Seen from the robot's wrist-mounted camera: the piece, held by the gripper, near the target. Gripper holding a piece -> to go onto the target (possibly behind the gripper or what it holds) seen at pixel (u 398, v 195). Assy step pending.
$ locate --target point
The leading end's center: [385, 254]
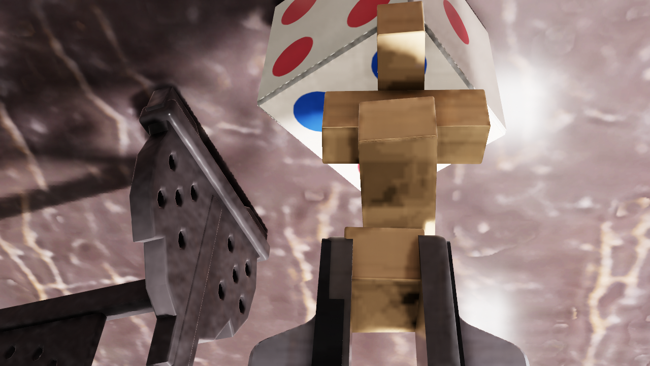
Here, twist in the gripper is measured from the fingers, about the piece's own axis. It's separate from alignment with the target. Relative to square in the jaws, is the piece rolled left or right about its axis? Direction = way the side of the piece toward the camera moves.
left

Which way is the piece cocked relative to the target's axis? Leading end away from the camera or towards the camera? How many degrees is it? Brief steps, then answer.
Leading end at [385, 254]
10 mm back along its center line: [386, 289]
If it were straight, that would be at [385, 288]
The difference has a component of 0.1 px away from the camera
At about 2.76 px/mm, that's 0.1 / 2.76 = 0.0 mm
Its rear end leans asin(0.0 / 10) = 0° that way
Answer: 0 degrees

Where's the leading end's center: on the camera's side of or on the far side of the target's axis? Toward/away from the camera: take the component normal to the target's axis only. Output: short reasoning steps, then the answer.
Leading end at [385, 254], target at [398, 195]
Gap along the axis ≈ 13.6 mm
Pushed straight on, it lands at [385, 211]
Its miss has a component of 15.3 px away from the camera
Scale that way ≈ 2.87 px/mm
Offset = 15.3 / 2.87 = 5.3 mm
Answer: far side

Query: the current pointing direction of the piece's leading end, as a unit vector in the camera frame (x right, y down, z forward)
[0.04, -0.71, 0.71]

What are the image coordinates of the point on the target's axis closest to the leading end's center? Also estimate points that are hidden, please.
[399, 238]
